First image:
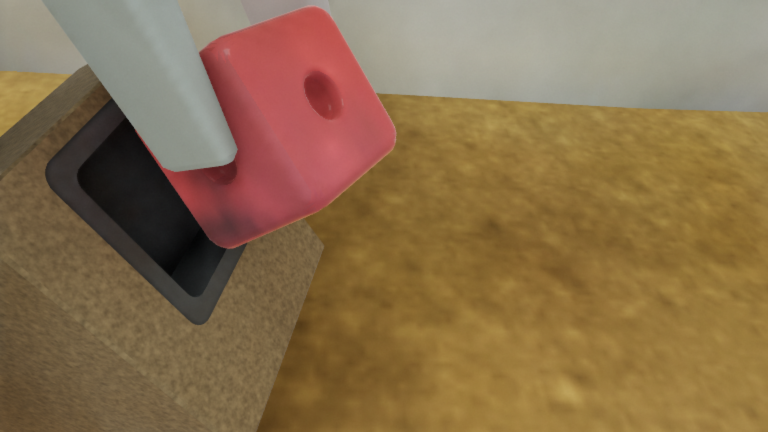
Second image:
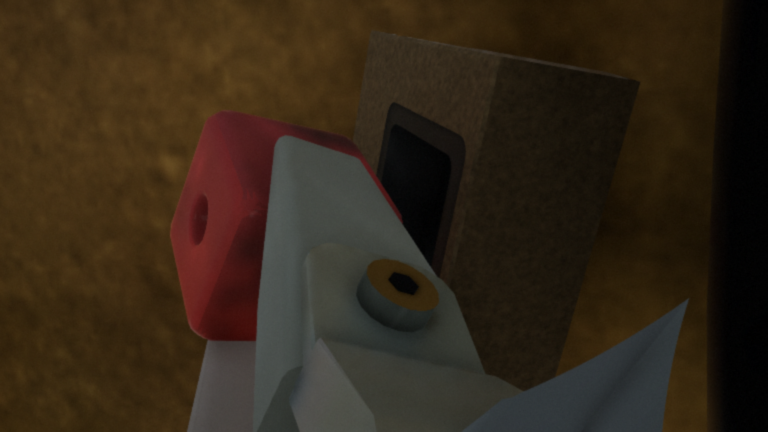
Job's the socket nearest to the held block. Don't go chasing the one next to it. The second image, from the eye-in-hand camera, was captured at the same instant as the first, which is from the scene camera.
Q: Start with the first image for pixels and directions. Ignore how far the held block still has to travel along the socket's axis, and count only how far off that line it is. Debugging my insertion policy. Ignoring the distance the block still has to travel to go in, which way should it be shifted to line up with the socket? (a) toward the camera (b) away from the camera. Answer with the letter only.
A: a
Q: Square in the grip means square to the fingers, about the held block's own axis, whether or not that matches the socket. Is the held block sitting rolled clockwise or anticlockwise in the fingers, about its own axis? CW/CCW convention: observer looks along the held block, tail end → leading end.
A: Clockwise
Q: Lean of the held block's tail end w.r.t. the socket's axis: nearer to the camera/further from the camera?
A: Nearer
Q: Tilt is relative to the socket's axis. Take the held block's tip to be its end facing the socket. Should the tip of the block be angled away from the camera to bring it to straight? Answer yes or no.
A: no
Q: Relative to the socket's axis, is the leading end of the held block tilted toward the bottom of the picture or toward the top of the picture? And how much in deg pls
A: 7° down
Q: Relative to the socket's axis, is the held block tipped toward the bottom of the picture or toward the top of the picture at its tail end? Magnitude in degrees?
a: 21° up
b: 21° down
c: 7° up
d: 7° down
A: c
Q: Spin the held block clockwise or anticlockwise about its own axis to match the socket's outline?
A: Anticlockwise
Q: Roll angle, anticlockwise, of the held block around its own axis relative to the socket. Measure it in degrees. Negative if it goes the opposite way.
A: -18
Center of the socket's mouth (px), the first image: (179, 187)
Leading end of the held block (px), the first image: (224, 157)
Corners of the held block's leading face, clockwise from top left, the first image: (120, 117), (231, 70), (304, 187), (215, 256)
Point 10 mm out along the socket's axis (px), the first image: (212, 175)
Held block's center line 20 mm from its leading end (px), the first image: (280, 122)
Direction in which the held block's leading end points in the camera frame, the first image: [-0.73, 0.28, 0.62]
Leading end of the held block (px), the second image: (350, 237)
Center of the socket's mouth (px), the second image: (403, 219)
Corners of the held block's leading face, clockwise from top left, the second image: (355, 135), (414, 225), (346, 345), (303, 246)
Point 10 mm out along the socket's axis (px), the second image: (360, 215)
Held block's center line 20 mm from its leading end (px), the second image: (264, 227)
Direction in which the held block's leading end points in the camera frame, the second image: [0.83, 0.12, 0.54]
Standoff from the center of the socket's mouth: 11.7 mm
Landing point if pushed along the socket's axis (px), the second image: (401, 240)
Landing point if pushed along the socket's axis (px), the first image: (185, 171)
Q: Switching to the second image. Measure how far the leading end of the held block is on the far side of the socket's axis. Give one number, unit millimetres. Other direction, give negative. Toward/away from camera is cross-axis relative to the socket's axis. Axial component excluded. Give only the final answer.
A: 0.5
